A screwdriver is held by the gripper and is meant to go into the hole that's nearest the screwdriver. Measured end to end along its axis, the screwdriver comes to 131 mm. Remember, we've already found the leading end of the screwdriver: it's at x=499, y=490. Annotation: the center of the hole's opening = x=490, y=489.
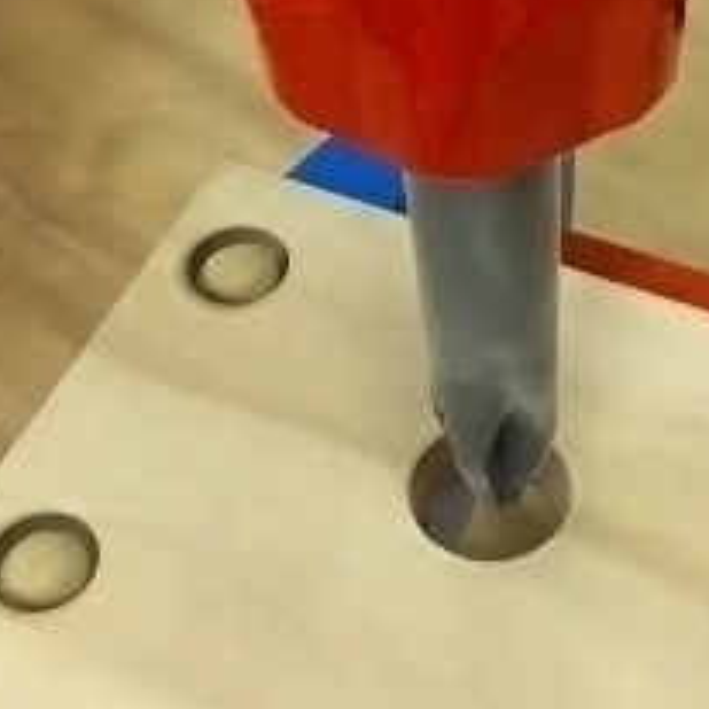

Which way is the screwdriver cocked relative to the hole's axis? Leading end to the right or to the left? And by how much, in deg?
1 degree right

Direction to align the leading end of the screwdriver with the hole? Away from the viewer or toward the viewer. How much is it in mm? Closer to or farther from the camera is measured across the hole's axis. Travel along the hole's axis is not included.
1.4 mm away

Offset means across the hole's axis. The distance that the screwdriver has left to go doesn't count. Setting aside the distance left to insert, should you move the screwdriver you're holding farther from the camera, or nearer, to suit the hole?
Farther

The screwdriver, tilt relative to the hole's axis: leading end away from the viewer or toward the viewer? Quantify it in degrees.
1 degree away

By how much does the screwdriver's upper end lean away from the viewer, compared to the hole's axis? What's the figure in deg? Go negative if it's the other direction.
-1

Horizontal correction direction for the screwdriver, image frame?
left

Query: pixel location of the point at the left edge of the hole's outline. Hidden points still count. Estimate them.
x=409, y=492

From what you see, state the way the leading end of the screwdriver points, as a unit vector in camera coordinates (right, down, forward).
[0.08, 0.50, 0.86]

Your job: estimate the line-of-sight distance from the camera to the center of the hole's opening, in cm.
13.3 cm

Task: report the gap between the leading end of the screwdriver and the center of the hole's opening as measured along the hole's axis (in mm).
2.0

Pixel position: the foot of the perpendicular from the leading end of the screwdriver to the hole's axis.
x=489, y=477

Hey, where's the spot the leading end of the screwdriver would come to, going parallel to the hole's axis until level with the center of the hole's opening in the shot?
x=500, y=502

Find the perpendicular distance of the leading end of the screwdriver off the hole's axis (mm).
1.6
